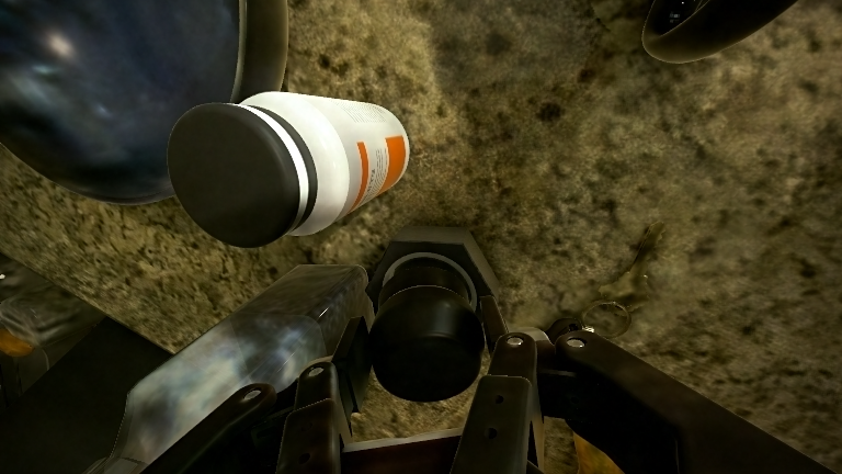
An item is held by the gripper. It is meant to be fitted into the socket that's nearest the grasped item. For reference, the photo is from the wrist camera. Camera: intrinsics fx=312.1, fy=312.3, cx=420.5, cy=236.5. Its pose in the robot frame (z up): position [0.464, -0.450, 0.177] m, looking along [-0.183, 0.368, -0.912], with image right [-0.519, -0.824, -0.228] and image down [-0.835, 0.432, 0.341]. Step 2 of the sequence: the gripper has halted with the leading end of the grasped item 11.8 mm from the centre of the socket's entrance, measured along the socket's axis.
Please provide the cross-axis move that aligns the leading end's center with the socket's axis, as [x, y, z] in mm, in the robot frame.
[-2.8, 1.8, 0.0]
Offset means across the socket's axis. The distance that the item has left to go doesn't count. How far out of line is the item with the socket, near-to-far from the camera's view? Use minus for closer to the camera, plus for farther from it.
-3.2 mm
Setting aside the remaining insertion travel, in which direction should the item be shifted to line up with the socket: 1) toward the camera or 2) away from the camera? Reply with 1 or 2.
2
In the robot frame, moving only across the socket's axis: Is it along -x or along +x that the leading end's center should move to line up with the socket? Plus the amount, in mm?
2.8 mm -x
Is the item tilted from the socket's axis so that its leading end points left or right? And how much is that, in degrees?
18° left
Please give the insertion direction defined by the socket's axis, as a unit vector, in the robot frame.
[0.00, 0.00, -1.00]
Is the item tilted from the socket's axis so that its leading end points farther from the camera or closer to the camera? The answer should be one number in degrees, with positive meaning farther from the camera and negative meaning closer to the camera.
-4
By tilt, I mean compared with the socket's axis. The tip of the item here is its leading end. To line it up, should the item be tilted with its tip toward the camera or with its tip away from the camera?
Tilt it 4° with its tip away from the camera.
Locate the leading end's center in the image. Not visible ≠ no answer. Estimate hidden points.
(423,302)
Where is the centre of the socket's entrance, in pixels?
(427,296)
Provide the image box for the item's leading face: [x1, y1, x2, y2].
[378, 266, 467, 334]
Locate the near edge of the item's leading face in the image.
(438,267)
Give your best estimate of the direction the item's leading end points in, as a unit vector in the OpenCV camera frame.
[-0.04, -0.50, 0.86]
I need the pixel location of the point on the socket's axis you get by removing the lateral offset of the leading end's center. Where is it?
(423,308)
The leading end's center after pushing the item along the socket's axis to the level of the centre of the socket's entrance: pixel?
(428,291)
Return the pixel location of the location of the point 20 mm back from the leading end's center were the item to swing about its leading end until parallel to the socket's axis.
(414,325)
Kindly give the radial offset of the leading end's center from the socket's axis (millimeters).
3.3
